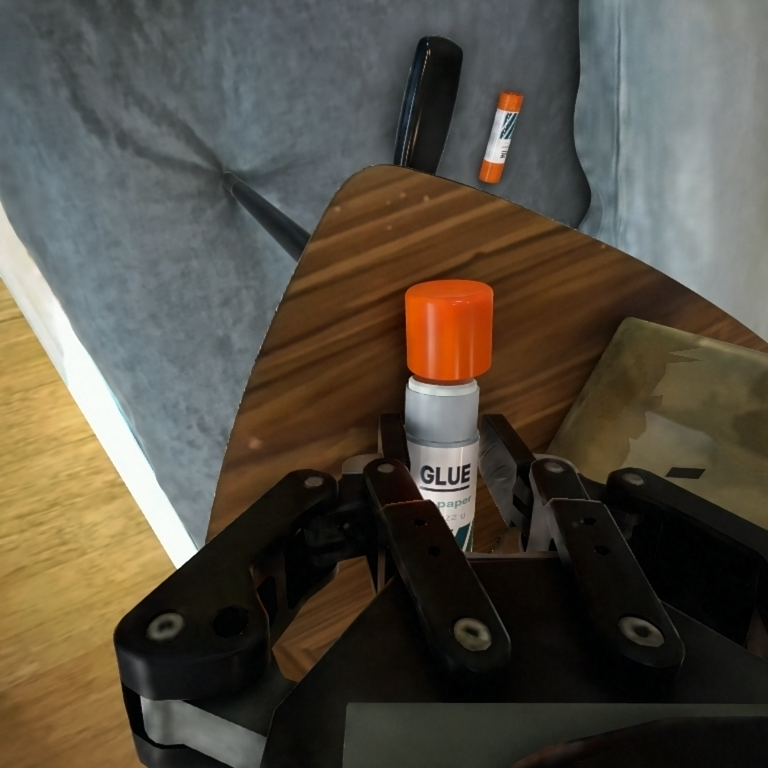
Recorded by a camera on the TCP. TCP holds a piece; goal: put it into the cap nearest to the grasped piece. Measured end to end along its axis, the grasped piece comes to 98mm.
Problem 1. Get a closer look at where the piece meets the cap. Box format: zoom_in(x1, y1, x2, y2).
zoom_in(350, 290, 600, 540)
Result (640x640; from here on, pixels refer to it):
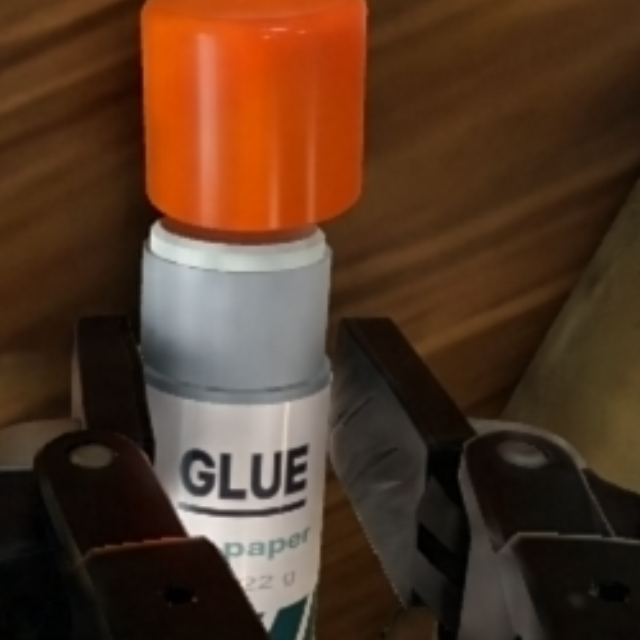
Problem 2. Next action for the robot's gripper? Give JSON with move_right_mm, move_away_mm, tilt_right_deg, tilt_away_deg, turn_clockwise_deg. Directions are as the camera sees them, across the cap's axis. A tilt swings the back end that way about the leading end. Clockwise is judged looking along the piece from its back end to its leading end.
{"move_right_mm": 2.1, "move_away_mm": 0.4, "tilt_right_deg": 3, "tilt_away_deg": 9, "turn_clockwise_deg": 0}
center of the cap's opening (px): (253,189)
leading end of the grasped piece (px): (237,223)
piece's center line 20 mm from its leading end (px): (231,367)
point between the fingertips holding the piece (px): (223,379)
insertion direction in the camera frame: [-0.06, -0.91, -0.40]
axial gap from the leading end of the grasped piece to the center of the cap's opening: 0.0046 m
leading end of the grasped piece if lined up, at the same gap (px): (253,221)
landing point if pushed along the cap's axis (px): (237,190)
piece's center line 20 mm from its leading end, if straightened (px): (239,357)
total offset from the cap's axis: 0.0021 m
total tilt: 10°
